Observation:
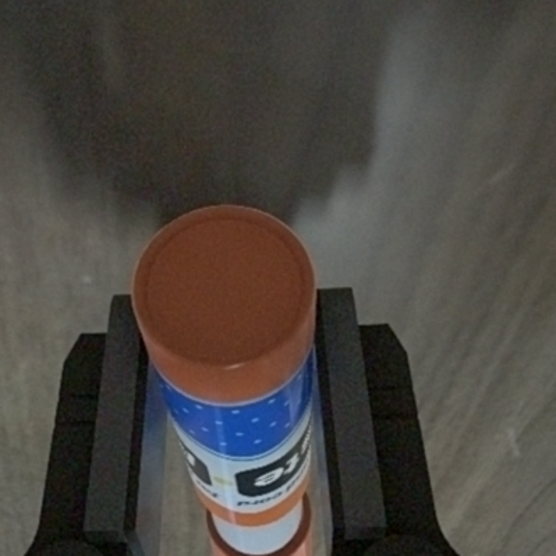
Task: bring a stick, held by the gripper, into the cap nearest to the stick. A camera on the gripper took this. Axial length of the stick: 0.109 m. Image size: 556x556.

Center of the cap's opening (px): x=258, y=511
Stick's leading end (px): x=256, y=506
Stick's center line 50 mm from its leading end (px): x=245, y=433
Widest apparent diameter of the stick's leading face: 94 px
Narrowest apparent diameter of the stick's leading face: 89 px
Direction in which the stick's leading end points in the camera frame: [0.08, 0.59, 0.80]
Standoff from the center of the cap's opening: 7 mm
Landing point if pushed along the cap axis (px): x=258, y=519
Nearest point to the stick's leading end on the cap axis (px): x=257, y=499

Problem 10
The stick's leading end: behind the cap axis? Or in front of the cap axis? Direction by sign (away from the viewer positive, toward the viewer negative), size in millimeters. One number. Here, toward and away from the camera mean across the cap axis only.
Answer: -2

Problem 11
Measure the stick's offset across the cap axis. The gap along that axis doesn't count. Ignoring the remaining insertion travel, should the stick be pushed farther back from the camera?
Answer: Yes.

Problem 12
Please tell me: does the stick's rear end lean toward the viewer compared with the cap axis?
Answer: Yes
